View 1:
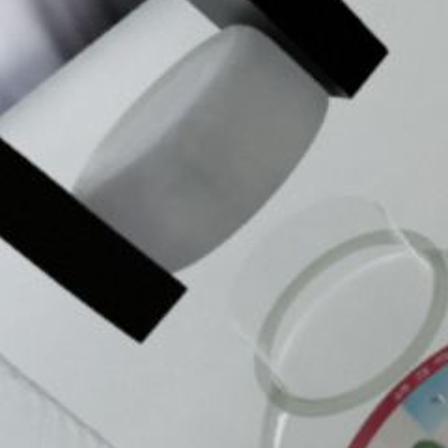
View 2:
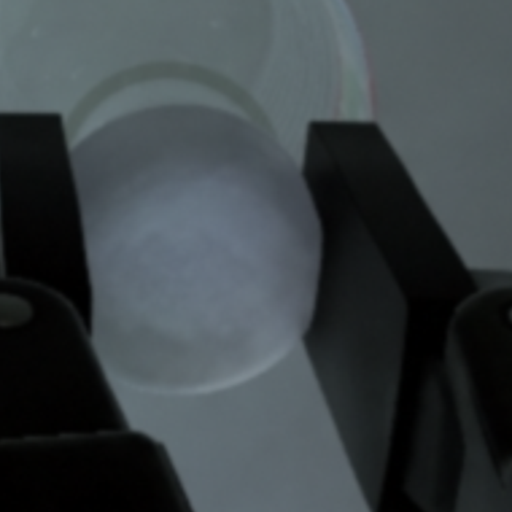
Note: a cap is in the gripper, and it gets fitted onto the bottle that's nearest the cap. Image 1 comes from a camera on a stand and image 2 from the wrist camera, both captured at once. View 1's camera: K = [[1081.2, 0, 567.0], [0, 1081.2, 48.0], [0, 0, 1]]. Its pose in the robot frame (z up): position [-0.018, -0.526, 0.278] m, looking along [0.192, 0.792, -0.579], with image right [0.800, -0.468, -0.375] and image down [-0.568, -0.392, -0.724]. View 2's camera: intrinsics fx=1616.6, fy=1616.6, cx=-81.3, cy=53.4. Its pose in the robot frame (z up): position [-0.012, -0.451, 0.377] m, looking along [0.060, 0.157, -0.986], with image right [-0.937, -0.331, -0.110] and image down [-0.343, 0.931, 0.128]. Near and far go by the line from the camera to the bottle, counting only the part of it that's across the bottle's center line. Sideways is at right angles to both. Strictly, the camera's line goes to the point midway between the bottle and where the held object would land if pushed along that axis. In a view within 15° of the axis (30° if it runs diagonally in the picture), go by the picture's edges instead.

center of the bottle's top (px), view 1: (308, 266)
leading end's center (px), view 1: (238, 175)
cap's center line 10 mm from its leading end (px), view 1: (172, 117)
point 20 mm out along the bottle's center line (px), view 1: (217, 157)
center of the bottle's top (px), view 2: (171, 194)
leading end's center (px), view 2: (173, 225)
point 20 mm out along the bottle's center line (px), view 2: (179, 236)
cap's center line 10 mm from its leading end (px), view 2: (186, 275)
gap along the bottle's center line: 16.6 mm
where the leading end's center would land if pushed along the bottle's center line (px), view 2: (166, 191)
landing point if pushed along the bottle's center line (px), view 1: (313, 263)
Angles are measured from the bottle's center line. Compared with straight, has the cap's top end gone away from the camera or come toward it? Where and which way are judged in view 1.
Away
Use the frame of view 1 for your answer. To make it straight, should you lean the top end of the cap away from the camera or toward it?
toward
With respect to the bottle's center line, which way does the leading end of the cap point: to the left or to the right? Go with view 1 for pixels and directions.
right
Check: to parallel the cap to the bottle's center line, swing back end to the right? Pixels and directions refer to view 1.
yes
